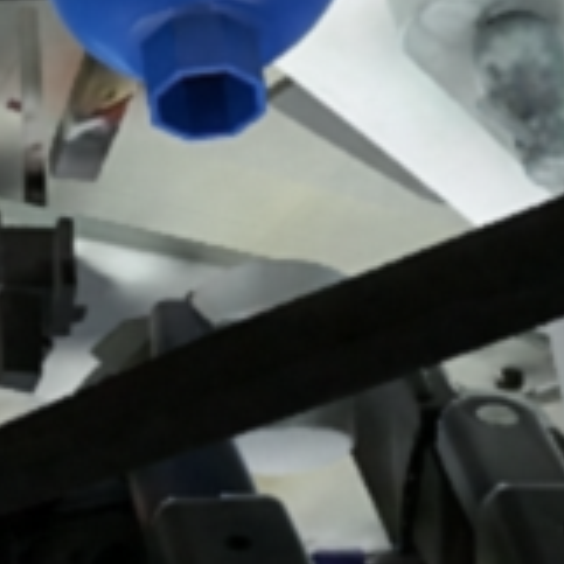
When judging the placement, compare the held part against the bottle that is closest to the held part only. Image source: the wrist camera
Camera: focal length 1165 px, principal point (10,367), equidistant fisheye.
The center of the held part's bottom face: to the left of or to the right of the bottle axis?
right
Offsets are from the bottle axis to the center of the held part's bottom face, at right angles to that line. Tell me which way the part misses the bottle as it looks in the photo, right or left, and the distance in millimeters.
Right, 6 millimeters
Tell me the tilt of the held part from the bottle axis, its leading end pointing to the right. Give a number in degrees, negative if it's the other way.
2
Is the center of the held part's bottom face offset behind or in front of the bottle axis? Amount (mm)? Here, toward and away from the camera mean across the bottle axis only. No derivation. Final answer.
behind, 3 mm
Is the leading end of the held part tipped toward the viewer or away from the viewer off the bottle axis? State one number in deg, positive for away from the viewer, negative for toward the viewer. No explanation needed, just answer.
0
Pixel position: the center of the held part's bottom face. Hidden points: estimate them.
(274,300)
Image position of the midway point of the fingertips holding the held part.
(269,352)
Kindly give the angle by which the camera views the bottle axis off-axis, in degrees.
52°
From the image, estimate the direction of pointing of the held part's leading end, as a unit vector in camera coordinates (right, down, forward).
[0.02, -0.91, 0.42]
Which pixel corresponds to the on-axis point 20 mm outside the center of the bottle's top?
(222,210)
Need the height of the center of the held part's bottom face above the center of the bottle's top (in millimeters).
34 mm
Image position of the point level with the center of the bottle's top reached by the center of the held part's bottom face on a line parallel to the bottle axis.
(247,111)
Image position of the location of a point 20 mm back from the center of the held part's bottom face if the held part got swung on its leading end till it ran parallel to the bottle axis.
(291,428)
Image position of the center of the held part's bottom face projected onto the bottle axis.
(232,295)
